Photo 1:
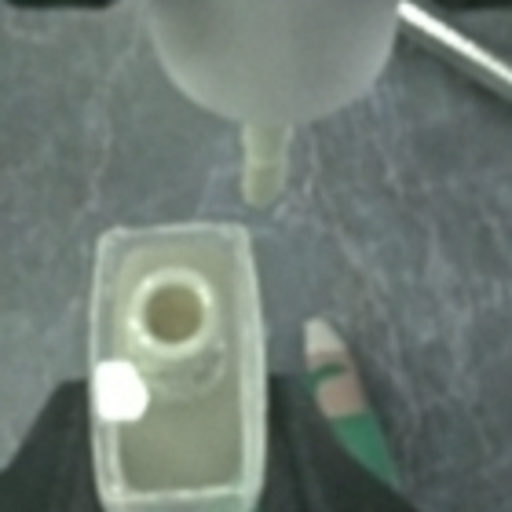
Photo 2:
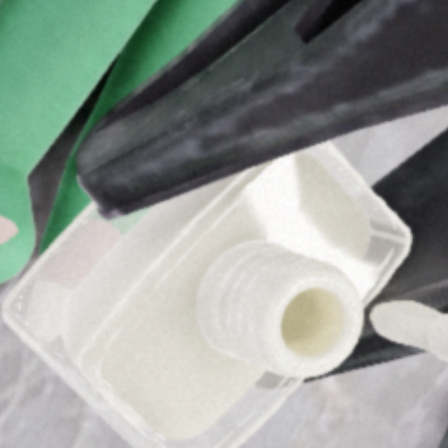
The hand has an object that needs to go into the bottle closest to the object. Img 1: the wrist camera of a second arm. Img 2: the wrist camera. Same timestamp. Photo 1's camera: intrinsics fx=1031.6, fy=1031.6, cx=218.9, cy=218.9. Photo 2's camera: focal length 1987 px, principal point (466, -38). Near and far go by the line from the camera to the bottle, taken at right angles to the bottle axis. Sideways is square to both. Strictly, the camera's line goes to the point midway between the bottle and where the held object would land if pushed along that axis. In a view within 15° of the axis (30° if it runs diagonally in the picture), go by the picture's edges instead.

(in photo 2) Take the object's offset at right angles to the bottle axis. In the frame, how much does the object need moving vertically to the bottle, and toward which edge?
2.5 mm, toward the bottom edge

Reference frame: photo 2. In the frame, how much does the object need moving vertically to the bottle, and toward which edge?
2.5 mm, toward the bottom edge

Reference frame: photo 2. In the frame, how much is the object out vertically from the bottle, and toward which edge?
2.5 mm, toward the top edge

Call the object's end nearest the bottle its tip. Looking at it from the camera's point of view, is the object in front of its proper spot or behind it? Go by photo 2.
front
